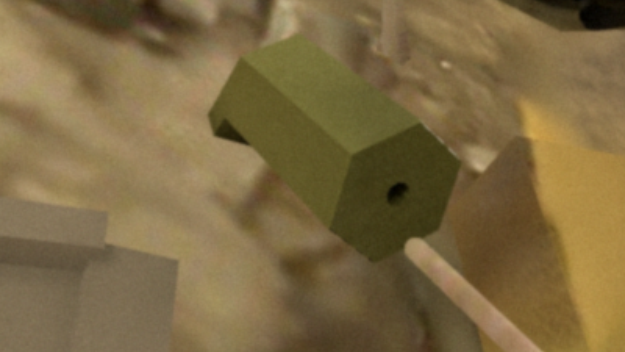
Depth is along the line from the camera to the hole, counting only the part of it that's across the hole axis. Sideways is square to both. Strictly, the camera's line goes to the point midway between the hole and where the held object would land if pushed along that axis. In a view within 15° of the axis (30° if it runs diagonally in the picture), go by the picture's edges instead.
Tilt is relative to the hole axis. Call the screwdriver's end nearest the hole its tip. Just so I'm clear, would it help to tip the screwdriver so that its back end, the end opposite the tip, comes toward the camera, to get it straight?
Yes
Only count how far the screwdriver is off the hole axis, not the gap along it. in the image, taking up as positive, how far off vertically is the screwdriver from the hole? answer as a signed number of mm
-5.0 mm
